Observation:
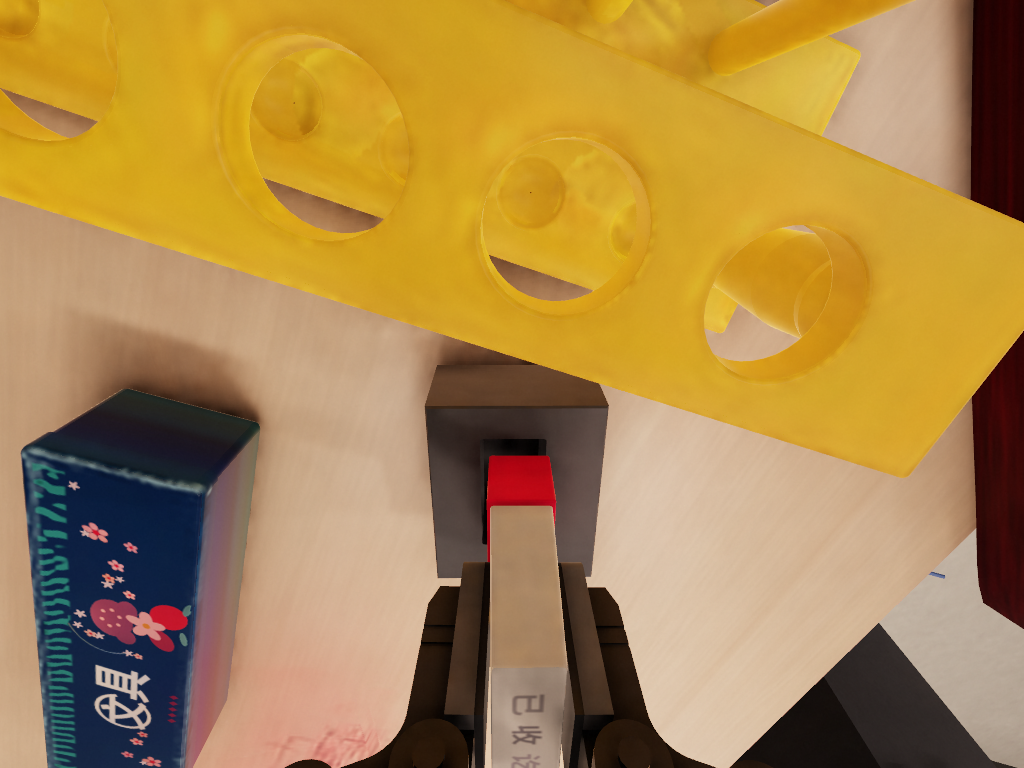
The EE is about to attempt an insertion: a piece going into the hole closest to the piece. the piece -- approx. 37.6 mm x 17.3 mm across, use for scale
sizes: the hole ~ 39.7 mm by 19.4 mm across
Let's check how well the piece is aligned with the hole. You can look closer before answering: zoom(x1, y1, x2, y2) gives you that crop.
zoom(270, 218, 820, 768)
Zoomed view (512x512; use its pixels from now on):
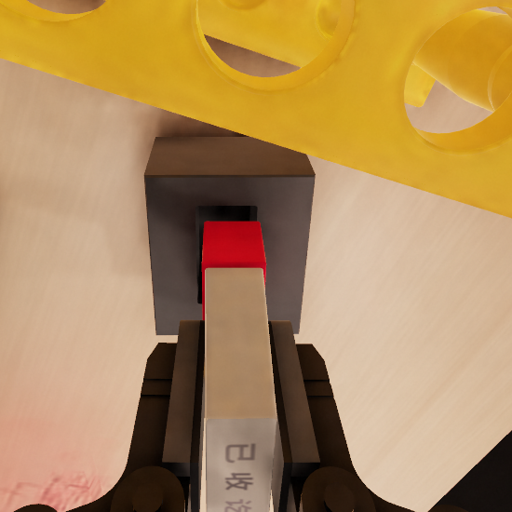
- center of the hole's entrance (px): (225, 257)
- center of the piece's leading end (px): (231, 270)
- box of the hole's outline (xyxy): [195, 205, 257, 304]
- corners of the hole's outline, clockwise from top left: (195, 205), (257, 205), (253, 303), (197, 304)
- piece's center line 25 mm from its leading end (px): (233, 327)
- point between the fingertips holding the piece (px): (234, 368)
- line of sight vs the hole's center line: 38°
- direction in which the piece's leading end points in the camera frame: [-0.01, -0.40, 0.92]
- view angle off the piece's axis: 38°
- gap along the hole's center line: 3.7 mm
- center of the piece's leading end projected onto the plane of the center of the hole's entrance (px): (230, 262)
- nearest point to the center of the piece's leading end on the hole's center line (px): (226, 264)
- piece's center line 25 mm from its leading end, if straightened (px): (234, 329)

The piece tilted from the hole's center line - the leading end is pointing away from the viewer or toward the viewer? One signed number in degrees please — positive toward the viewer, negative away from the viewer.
-1

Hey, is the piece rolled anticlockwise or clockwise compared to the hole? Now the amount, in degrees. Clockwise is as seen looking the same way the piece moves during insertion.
0°

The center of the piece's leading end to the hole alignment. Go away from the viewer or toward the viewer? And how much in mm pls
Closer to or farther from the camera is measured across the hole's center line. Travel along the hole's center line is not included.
2.3 mm toward

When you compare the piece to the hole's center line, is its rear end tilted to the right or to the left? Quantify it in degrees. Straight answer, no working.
0°
